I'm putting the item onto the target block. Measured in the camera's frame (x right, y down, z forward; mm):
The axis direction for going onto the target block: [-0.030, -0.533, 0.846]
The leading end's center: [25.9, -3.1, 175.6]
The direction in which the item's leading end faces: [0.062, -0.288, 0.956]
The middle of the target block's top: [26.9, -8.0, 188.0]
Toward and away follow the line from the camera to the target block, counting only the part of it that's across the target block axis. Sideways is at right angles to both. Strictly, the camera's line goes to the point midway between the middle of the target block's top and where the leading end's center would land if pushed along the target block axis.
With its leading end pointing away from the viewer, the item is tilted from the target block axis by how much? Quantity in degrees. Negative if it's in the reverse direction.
+16.3
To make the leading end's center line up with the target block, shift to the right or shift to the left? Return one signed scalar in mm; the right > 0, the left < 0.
+0.5
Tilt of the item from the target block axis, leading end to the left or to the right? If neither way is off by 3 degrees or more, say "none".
none
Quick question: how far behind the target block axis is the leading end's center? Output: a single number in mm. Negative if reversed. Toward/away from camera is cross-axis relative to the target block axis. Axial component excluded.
-2.7
